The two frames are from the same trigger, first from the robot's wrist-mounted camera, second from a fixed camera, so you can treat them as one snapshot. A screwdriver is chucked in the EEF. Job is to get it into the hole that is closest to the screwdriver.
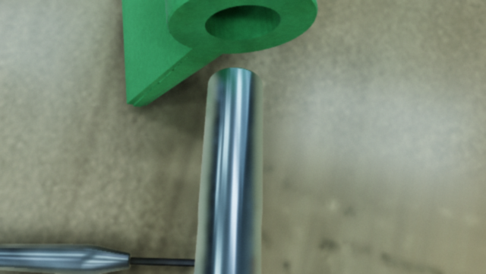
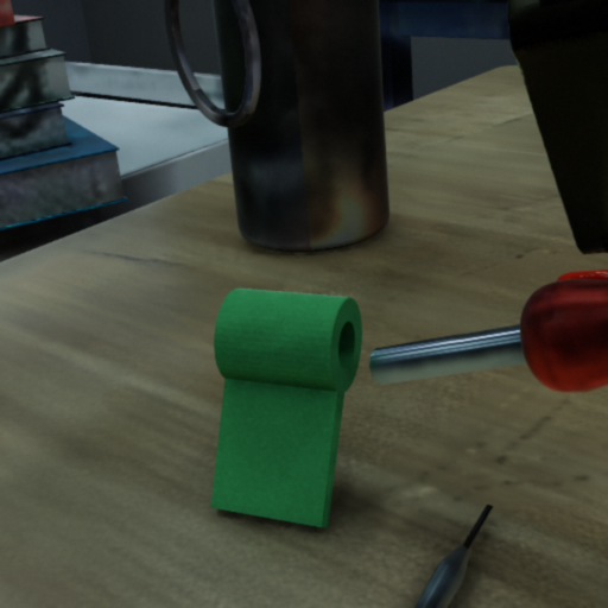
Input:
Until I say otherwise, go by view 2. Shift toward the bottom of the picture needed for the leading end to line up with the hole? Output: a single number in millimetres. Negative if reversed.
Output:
-5.2
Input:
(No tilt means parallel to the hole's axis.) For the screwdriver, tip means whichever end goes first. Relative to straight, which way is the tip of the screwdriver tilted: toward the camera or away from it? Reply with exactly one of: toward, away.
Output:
away
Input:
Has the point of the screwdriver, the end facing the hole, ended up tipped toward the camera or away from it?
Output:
Away from it
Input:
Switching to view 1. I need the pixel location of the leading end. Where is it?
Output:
(235, 84)
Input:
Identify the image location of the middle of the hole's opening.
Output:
(242, 23)
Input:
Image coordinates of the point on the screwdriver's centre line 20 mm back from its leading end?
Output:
(232, 174)
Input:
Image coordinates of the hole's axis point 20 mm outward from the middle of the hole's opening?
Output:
(253, 124)
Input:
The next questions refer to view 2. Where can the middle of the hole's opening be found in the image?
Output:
(346, 345)
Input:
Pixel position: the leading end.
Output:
(378, 366)
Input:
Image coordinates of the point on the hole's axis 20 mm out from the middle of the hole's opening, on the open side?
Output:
(412, 351)
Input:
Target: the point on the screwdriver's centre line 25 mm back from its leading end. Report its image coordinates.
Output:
(454, 354)
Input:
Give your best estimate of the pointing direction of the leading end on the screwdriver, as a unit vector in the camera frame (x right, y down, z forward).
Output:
[-0.79, 0.17, 0.58]
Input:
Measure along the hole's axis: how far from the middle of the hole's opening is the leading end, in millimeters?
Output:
10.4 mm
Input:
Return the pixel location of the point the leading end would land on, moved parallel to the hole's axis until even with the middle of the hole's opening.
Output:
(345, 362)
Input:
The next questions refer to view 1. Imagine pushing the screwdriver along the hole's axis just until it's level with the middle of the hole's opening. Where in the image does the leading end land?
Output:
(230, 35)
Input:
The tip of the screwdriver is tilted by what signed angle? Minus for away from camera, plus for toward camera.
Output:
-19°
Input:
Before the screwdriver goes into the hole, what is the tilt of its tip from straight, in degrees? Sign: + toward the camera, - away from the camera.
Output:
-19°
